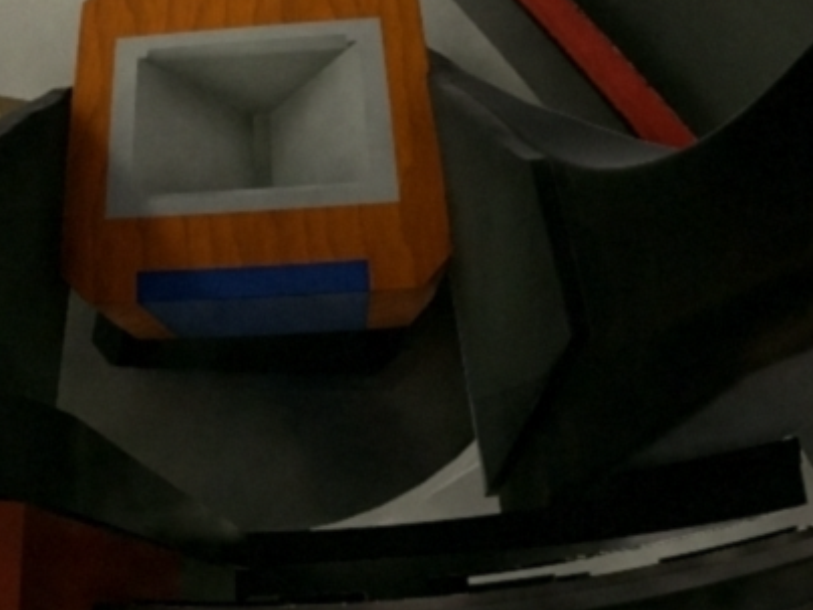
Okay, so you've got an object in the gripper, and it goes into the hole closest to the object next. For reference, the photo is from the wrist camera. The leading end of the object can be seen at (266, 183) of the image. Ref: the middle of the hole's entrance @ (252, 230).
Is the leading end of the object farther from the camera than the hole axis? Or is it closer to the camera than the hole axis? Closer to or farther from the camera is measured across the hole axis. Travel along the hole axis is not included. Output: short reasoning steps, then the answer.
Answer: Leading end at (266, 183), hole at (252, 230)
Gap along the axis ≈ 10.6 mm
Pushed straight in, it lands at (274, 210)
Its miss has a component of 12.0 px farther from the camera
Scale that way ≈ 4.0 px/mm
Offset = 12.0 / 4.0 = 3.0 mm
Answer: farther
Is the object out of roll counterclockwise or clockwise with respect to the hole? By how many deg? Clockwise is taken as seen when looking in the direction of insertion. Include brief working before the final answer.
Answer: Across its leading end, its midline runs from (118, 192) to (419, 173)
Matched to the hole, that would run from (119, 180) to (420, 185)
So it's rolled about 5° counterclockwise
Answer: counterclockwise, 5 degrees
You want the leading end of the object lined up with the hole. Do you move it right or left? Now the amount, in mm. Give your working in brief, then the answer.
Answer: Leading end at (266, 183), hole at (252, 230)
Gap along the axis ≈ 10.6 mm
Pushed straight in, it lands at (274, 210)
Its miss has a component of 27.2 px right
Scale that way ≈ 4.7 px/mm
Offset = 27.2 / 4.7 = 5.8 mm
Answer: left, 5.8 mm
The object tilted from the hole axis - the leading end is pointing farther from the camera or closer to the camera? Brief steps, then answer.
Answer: If it were straight, the object would be seen about 34° from end-on
It's seen about 22° from end-on
Its back end leans 34 - 22 = 12° closer to the camera, so its leading end points farther from the camera
Answer: farther
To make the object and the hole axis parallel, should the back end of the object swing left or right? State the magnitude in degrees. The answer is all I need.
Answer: 0 degrees
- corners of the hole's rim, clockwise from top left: (137, 116), (401, 106), (403, 374), (86, 364)
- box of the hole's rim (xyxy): [86, 106, 403, 374]
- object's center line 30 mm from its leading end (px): (248, 119)
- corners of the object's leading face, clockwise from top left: (125, 63), (403, 41), (434, 324), (113, 339)
